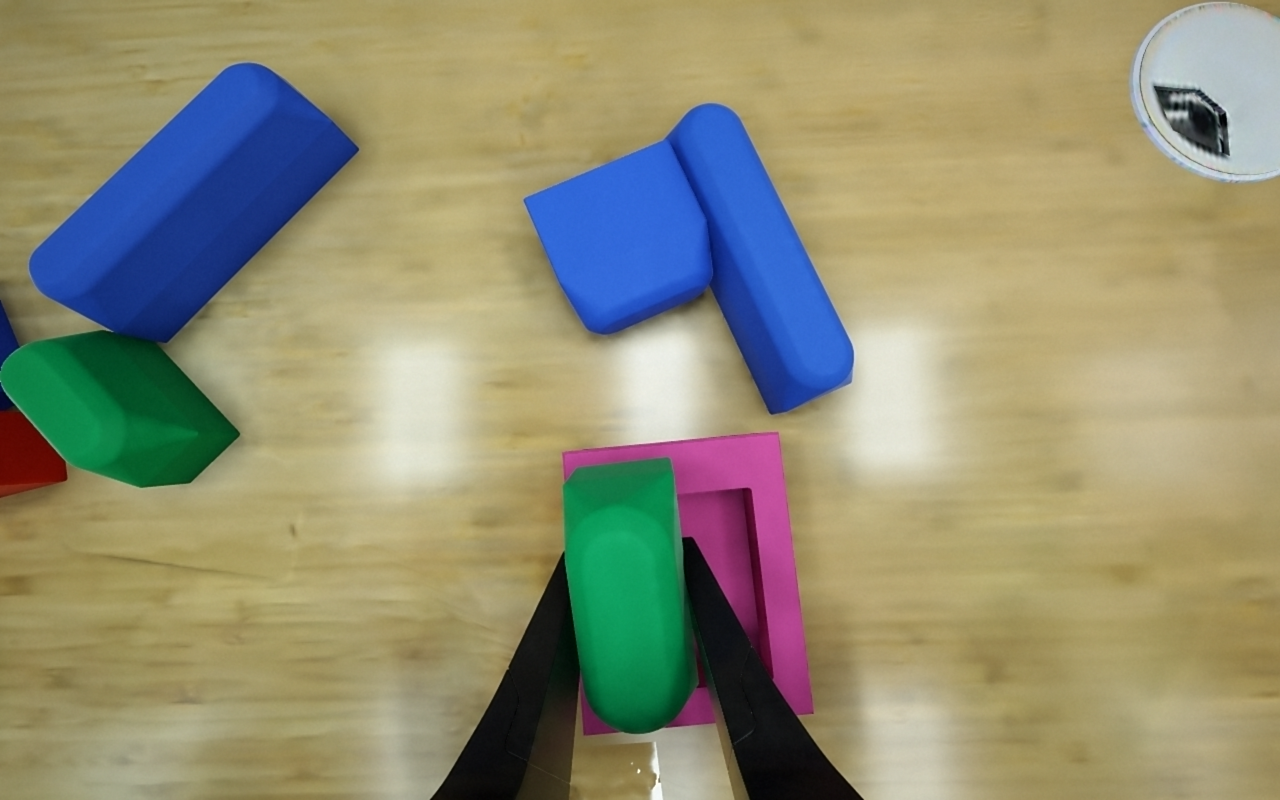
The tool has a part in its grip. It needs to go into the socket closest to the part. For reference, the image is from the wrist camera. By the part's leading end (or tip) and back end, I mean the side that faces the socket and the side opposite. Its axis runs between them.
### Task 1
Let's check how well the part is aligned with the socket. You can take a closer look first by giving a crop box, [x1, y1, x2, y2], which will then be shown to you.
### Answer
[460, 270, 990, 800]
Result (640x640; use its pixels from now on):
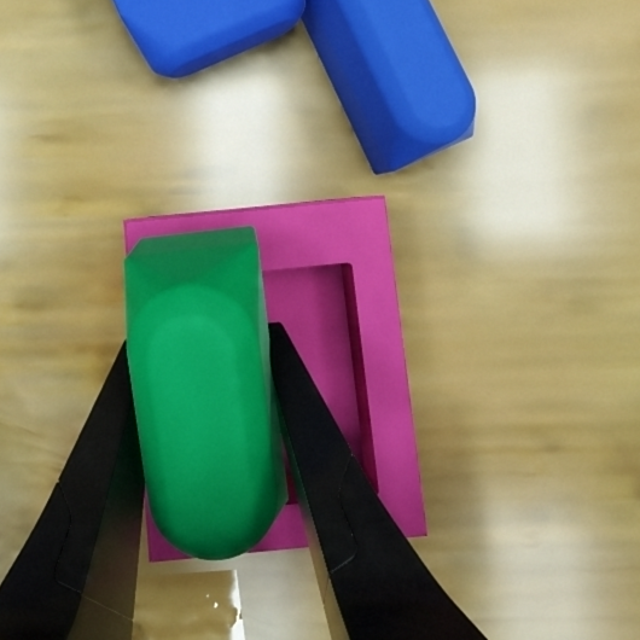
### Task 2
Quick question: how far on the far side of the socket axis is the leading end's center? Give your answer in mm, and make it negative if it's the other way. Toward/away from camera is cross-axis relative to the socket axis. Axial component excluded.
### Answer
-19.7
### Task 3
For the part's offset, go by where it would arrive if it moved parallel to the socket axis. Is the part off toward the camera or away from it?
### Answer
toward
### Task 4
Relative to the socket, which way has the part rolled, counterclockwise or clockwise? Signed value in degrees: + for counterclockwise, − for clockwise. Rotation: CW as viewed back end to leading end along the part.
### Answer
1.5
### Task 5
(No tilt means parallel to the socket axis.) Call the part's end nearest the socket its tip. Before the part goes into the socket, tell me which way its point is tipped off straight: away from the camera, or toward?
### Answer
Toward
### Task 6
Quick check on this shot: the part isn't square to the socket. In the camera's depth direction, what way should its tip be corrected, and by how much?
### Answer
Away from the camera, 9.5°
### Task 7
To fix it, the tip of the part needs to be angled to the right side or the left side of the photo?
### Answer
It needs to be angled to the left side.
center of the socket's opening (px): [307, 382]
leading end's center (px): [210, 346]
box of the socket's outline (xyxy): [238, 262, 379, 507]
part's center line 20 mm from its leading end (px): [206, 384]
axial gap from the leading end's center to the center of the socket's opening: 11.8 mm
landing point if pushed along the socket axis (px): [211, 335]
